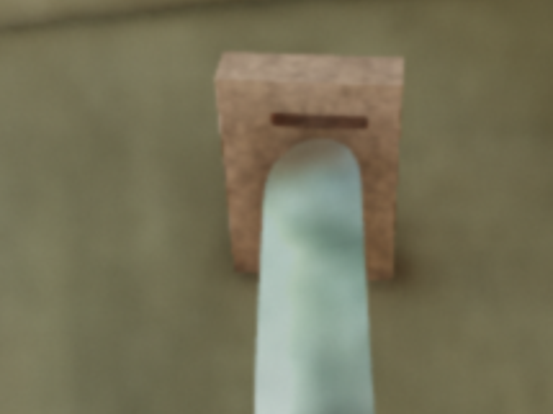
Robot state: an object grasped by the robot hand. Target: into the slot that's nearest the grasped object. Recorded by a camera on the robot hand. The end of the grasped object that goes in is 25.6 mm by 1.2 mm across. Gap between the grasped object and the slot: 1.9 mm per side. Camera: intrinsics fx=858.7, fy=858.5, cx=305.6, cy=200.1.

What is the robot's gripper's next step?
Swing the object's back end 7 degrees left and 7 degrees closer to the camera, pivoting on its leading end. Turn it 14 degrees clockwise, as seen from its back end. Move the object 1 mm right and 5 mm closer to the camera. Then push it straight in.
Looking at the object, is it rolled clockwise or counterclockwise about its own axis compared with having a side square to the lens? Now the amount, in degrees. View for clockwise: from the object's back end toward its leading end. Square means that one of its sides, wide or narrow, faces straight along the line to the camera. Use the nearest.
counterclockwise, 15 degrees
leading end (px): x=311, y=140
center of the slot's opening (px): x=319, y=121
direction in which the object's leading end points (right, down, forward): [-0.01, -0.73, 0.69]
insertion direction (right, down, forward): [0.10, -0.63, 0.77]
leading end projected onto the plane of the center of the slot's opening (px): x=312, y=134
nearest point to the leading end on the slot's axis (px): x=318, y=127
